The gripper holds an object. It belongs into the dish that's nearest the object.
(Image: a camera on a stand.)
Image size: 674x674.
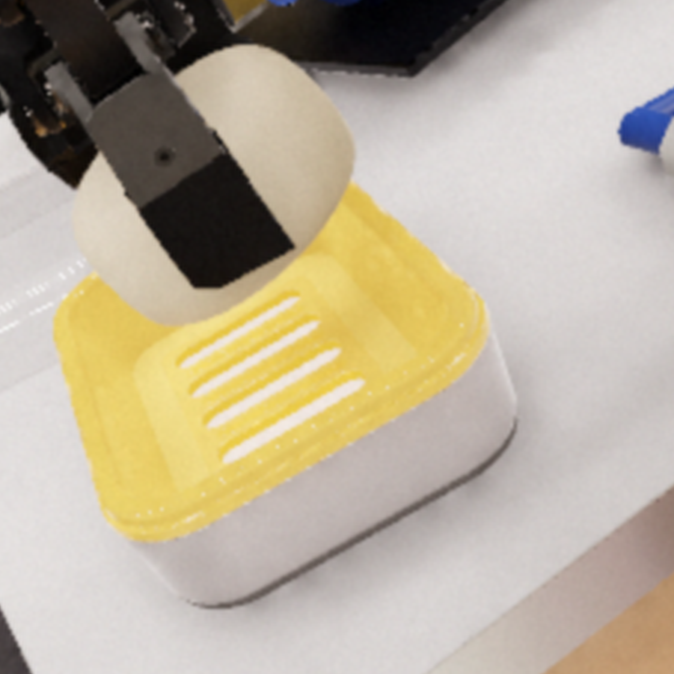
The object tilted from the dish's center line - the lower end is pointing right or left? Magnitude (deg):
13° right
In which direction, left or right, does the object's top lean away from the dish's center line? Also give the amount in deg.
13° left
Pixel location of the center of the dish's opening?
(226, 307)
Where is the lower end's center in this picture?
(249, 227)
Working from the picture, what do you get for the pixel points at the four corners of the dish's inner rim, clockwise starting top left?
(58, 298), (297, 152), (474, 321), (127, 521)
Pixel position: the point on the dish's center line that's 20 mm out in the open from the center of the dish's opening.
(188, 245)
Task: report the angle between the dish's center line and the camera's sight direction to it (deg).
62
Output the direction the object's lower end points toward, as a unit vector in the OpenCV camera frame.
[0.69, 0.62, 0.37]
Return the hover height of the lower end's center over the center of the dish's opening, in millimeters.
16
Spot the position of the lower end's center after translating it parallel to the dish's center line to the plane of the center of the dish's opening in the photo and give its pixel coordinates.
(278, 278)
